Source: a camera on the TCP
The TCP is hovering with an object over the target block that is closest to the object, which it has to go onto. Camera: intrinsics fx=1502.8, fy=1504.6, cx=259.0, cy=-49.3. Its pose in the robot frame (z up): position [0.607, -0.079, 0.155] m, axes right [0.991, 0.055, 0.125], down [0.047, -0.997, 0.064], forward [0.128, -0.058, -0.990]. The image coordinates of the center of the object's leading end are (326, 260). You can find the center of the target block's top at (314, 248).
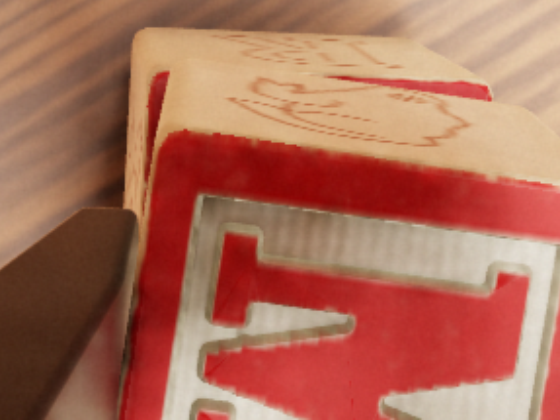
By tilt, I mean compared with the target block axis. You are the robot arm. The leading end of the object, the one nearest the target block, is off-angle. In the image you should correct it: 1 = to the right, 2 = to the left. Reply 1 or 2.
2
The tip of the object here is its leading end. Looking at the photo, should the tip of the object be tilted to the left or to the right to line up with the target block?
To the left.
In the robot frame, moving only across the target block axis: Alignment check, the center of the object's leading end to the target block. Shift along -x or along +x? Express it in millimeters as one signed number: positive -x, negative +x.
+0.2
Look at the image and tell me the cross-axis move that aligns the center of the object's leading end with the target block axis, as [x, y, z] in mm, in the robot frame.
[-0.2, -0.2, 0.0]
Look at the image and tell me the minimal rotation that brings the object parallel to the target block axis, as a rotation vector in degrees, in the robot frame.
[-1, 6, 0]
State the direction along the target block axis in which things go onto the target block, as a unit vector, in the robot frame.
[0.00, 0.00, -1.00]
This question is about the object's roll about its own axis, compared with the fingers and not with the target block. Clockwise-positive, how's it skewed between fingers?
+6°
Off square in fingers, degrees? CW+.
+6°
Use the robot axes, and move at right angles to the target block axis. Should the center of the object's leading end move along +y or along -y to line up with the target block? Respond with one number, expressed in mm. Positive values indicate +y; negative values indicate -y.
-0.2
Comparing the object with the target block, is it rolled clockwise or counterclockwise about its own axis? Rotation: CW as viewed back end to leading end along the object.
clockwise
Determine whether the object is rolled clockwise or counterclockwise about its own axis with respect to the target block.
clockwise
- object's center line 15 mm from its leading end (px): (341, 318)
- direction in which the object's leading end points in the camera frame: [-0.03, -0.07, 1.00]
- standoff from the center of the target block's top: 4.6 mm
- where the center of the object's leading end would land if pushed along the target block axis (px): (317, 245)
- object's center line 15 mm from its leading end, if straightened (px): (362, 315)
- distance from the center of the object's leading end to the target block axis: 0.3 mm
